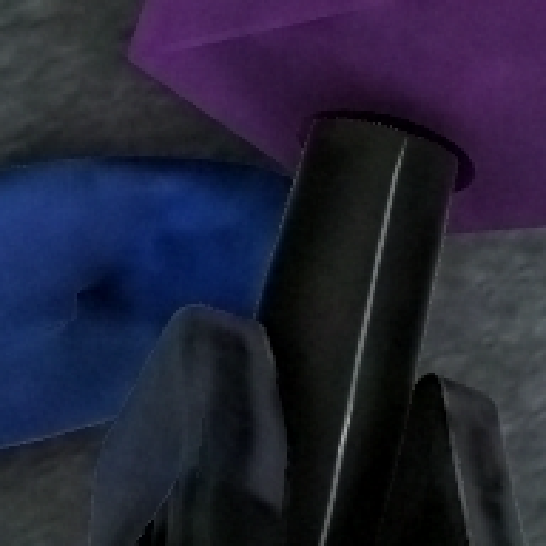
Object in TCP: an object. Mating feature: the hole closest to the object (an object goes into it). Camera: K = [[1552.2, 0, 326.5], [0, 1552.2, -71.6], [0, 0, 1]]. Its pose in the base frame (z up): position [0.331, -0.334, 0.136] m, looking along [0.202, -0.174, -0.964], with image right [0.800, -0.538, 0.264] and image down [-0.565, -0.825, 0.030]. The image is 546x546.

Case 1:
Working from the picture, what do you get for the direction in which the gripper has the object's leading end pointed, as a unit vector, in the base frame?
[0.78, 0.56, -0.26]

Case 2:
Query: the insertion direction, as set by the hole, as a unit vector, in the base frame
[0.77, 0.45, -0.45]

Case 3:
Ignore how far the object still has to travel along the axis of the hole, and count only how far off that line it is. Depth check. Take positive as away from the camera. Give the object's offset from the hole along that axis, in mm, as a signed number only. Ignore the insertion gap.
-6

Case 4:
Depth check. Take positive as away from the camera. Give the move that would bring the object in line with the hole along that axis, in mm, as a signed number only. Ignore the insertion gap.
+6

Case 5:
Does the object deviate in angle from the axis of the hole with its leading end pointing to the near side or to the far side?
Near side

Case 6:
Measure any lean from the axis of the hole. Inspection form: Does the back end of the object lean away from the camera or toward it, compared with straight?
The back end leans 13° away from the camera.

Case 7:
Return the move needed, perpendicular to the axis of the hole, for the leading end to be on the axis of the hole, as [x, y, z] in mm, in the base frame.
[-1.0, -3.6, -5.3]

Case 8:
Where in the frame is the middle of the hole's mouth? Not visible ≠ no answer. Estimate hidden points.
x=384, y=154

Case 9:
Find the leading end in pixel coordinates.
x=385, y=141

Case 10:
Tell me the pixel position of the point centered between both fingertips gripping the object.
x=302, y=430

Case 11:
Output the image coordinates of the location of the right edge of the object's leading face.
x=459, y=160

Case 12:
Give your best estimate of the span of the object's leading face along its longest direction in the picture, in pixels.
153 px

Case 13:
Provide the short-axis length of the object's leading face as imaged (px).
30 px

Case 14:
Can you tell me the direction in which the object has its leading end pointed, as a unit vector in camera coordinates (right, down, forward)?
[0.25, -0.91, 0.31]

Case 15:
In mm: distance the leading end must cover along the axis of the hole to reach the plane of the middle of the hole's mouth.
2 mm

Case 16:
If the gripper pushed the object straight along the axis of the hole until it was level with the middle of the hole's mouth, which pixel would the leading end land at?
x=389, y=126

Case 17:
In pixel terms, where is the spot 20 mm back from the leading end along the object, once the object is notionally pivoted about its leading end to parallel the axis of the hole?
x=332, y=345
